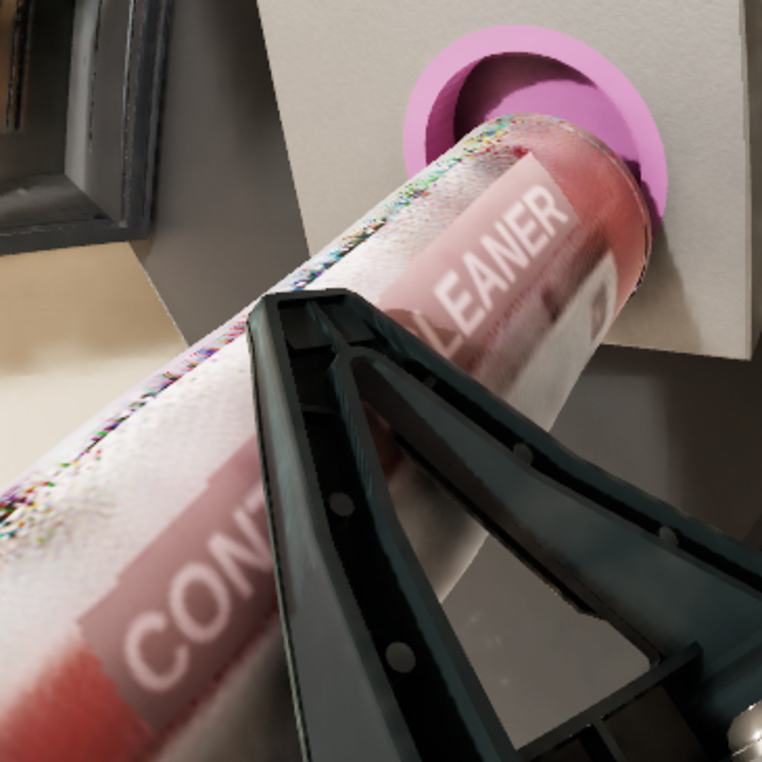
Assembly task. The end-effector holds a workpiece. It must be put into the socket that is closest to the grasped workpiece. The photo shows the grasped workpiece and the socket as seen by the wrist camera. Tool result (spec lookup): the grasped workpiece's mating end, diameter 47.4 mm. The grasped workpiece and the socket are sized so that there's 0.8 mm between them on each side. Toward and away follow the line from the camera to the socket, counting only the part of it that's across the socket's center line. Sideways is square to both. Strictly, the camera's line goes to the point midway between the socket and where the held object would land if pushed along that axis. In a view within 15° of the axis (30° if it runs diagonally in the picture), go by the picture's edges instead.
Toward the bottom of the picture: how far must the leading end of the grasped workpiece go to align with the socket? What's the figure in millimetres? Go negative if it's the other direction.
-10.1
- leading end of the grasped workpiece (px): [543, 222]
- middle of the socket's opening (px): [528, 167]
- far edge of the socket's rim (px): [461, 236]
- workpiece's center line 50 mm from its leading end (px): [429, 343]
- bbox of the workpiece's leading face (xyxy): [442, 111, 652, 323]
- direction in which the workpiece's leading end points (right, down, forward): [0.44, -0.47, 0.76]
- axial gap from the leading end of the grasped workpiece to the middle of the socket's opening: 3.4 mm
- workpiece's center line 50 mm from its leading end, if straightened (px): [429, 343]
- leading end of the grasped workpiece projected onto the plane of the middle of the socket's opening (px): [549, 215]
